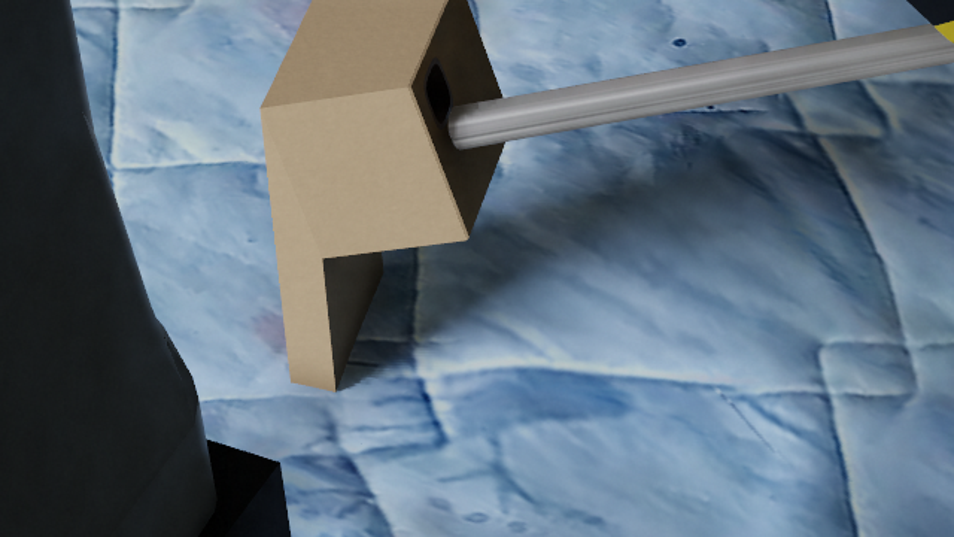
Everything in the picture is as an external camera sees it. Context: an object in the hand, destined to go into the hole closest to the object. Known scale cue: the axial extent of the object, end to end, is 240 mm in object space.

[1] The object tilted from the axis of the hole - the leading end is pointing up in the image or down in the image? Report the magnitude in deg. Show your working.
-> Leading end at (453, 128)
50 mm back along its center line: (705, 84)
If it were straight, that would be at (703, 94)
The difference has a component of 9.1 px up in the image
At about 5.43 px/mm, that's 9.1 / 5.43 = 1.7 mm
Its back end leans asin(1.7 / 50) = 2° that way, so its leading end points down in the image
Final answer: 2° down

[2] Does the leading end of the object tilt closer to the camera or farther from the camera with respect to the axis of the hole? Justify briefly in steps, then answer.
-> If it were straight, the object would be seen about 68° from end-on
It's seen about 71° from end-on
Its back end leans 71 - 68 = 3° farther from the camera, so its leading end points closer to the camera
Final answer: Closer

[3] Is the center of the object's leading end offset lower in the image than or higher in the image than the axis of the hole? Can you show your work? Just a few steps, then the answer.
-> Leading end at (453, 128), hole at (438, 93)
Gap along the axis ≈ 1.5 mm
Pushed straight in, it lands at (446, 129)
Its miss has a component of 37.0 px down in the image
Scale that way ≈ 5.29 px/mm
Offset = 37.0 / 5.29 = 7.0 mm
Final answer: Lower
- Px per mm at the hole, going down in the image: 5.3
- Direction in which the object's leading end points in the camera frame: [-0.93, 0.15, 0.33]
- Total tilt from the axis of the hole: 3°
